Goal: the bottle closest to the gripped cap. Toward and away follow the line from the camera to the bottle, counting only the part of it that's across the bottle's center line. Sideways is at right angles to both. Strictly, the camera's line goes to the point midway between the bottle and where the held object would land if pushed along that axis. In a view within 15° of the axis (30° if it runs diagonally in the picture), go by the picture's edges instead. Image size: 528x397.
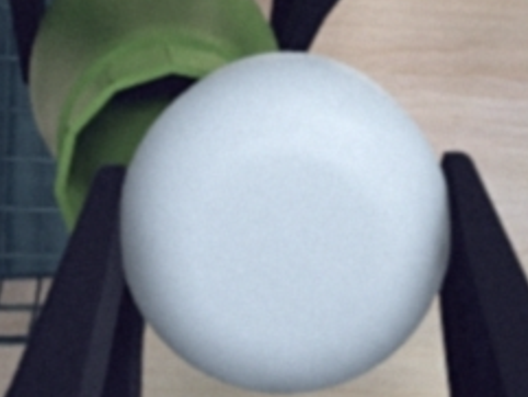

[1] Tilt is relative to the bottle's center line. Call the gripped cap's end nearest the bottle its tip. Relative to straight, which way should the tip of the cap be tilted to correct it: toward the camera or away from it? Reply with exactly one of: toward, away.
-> toward

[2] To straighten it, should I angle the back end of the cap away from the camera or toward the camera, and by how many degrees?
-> Away from the camera, 8 degrees

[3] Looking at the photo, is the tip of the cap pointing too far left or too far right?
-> It's pointing too far right.

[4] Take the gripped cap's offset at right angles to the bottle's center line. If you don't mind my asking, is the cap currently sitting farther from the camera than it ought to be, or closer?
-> farther

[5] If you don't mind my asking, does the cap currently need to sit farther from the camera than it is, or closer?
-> closer

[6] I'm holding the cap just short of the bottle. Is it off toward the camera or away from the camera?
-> It's off away from the camera.

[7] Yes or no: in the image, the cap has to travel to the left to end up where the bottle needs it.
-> Yes

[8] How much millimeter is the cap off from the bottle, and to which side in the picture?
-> 15 mm to the right
